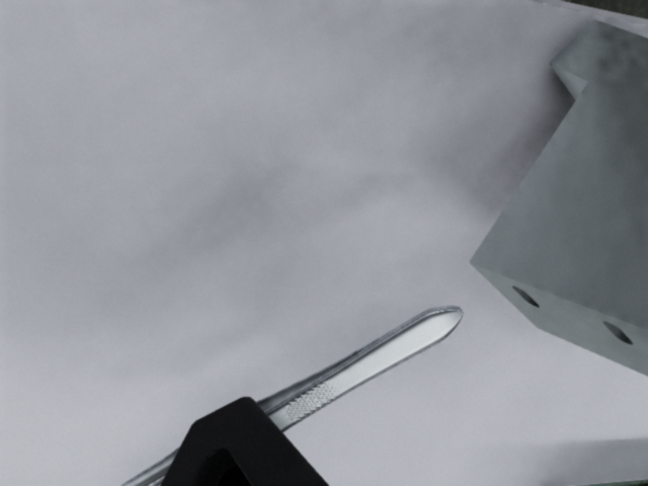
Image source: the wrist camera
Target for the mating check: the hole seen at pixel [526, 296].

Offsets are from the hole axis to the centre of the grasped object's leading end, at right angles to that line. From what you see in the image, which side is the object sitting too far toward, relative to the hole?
The left
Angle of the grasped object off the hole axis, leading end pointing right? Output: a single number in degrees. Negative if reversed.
27
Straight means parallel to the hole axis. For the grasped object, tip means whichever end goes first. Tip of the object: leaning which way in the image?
Right
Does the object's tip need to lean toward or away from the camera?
It needs to lean away from the camera.
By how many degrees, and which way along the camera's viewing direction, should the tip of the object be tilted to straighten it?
4° away from the camera
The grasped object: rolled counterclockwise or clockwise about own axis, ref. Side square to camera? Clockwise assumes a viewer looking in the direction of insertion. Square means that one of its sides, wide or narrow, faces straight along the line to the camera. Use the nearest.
clockwise
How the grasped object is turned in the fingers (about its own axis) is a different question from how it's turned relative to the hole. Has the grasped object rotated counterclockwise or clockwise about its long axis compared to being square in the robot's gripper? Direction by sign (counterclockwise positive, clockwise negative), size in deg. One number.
10
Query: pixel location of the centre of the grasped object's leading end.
[461, 310]
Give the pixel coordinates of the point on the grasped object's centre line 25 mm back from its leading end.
[357, 368]
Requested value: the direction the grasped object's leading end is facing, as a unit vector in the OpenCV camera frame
[0.86, -0.50, -0.05]
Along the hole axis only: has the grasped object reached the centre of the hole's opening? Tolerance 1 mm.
no
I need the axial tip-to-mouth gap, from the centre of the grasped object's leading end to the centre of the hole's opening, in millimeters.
9.9
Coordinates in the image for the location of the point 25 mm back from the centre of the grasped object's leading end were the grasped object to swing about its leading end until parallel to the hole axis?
[395, 410]
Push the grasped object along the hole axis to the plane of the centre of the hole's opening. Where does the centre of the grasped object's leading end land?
[486, 271]
